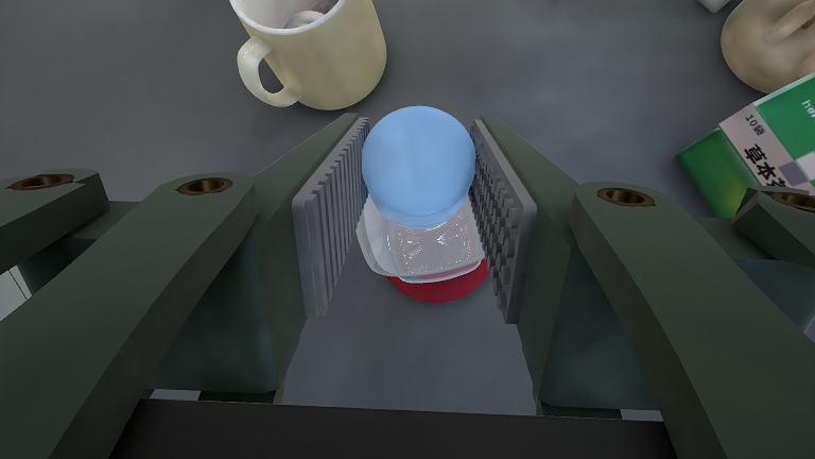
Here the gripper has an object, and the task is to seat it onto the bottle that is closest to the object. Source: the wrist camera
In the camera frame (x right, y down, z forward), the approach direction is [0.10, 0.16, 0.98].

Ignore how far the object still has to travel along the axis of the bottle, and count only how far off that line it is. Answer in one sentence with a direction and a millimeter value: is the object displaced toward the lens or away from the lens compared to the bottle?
It is displaced 1.9 mm toward the lens.
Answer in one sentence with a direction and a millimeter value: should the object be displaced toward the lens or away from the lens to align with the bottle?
It should be displaced 1.9 mm away from the lens.
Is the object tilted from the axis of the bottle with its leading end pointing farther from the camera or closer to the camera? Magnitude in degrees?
1.0 degrees farther
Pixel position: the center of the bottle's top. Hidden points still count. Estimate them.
[419, 185]
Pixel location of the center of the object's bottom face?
[418, 179]
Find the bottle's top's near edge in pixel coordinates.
[431, 232]
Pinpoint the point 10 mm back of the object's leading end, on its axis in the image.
[418, 169]
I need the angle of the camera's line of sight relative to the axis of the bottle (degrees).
16.3
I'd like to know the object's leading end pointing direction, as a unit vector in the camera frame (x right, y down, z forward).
[0.03, 0.16, 0.99]
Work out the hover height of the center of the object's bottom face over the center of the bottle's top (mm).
13.9
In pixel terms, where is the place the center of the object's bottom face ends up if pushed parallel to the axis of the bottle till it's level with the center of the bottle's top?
[421, 190]
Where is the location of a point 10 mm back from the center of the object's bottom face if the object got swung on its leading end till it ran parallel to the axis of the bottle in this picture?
[415, 169]
